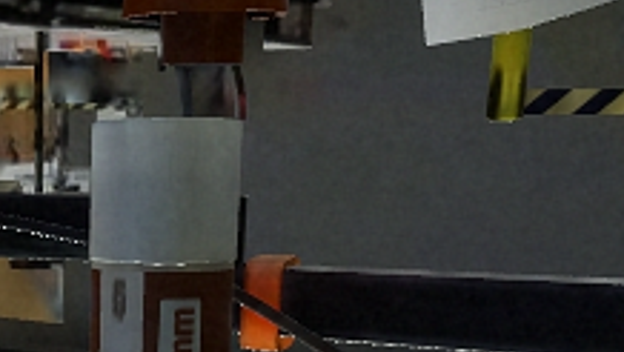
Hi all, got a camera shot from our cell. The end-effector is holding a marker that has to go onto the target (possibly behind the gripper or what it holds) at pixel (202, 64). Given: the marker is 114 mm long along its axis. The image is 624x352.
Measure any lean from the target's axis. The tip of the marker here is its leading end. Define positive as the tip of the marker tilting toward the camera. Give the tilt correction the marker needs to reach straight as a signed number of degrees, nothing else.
3

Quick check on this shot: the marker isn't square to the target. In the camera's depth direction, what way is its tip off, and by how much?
Away from the camera, 3°

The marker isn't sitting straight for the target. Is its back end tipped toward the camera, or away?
Toward

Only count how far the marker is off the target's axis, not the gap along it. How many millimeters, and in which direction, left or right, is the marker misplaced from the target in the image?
3.9 mm, left
